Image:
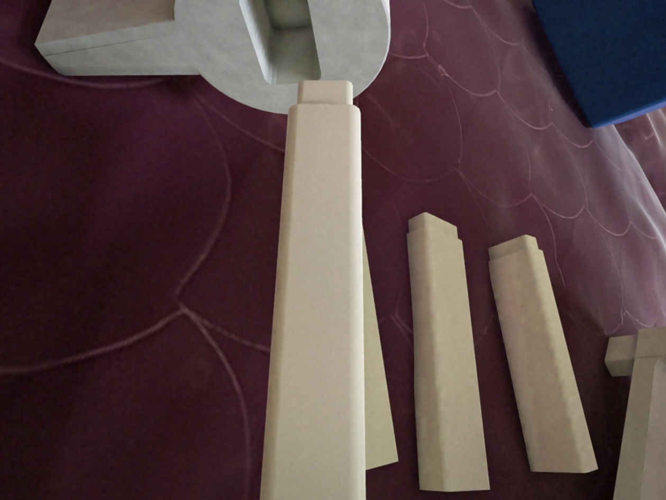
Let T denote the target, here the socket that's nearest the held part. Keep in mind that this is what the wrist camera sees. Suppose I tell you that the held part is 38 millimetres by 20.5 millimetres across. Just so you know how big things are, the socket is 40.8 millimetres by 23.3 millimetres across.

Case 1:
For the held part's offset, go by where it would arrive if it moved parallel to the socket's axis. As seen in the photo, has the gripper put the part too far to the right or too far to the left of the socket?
It has put it too far to the right.

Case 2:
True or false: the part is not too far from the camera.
True

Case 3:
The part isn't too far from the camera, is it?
No, it isn't.

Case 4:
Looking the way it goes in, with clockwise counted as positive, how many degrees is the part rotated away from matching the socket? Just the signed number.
+6

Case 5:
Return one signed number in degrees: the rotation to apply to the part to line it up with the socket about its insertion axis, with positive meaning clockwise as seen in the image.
-6
